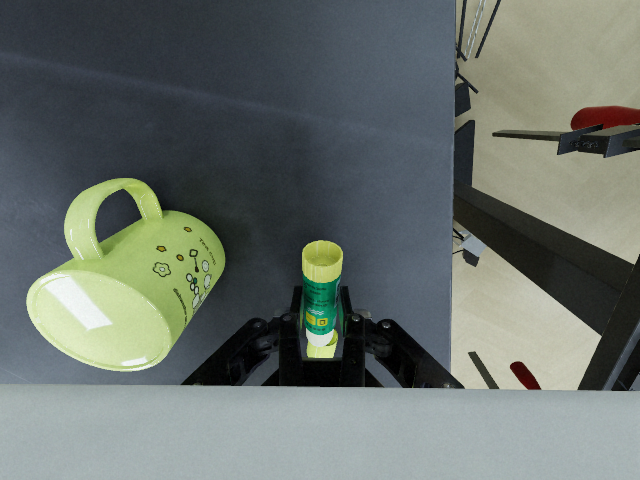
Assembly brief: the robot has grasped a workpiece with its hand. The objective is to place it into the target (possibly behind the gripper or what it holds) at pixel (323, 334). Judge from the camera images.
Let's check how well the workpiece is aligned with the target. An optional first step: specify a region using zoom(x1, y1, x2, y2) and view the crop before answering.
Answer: zoom(240, 240, 390, 390)
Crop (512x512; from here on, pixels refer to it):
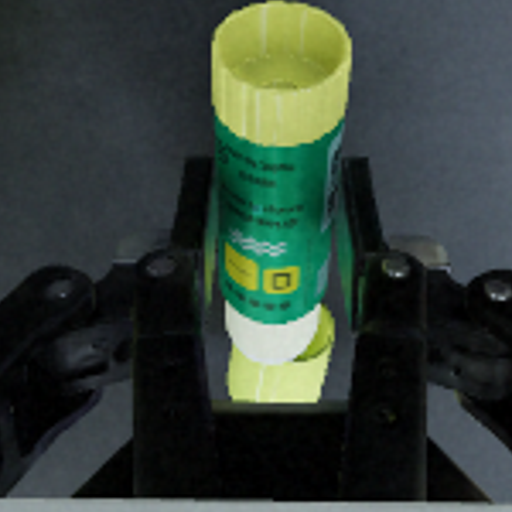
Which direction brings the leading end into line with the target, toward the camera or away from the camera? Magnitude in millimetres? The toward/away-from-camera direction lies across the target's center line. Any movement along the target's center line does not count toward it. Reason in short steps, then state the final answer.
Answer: Leading end at (271, 324), target at (286, 322)
Gap along the axis ≈ 10.2 mm
Pushed straight in, it lands at (266, 349)
Its miss has a component of 31.2 px toward the camera
Scale that way ≈ 2.59 px/mm
Offset = 31.2 / 2.59 = 12.0 mm
Answer: Away, 12.0 mm
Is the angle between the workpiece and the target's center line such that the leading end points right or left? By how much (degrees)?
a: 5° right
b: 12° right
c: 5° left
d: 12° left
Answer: a
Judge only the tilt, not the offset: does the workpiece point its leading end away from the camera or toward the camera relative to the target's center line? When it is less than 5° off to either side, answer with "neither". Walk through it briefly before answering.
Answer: Leading end at (271, 324)
50 mm back along its center line: (275, 218)
If it were straight, that would be at (297, 191)
The difference has a component of 27.1 px toward the camera
At about 2.48 px/mm, that's 27.1 / 2.48 = 10.9 mm
Its rear end leans asin(10.9 / 50) = 13° that way, so its leading end points away from the camera
Answer: Away
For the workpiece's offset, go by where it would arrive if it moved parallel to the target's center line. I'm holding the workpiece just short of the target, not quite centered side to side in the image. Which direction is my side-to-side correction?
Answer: Rightward.
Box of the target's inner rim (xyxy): [243, 288, 329, 359]
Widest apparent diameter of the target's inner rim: 89 px
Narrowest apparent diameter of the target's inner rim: 67 px
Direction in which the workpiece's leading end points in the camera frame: [-0.02, 0.79, 0.61]
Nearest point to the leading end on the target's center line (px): (291, 298)
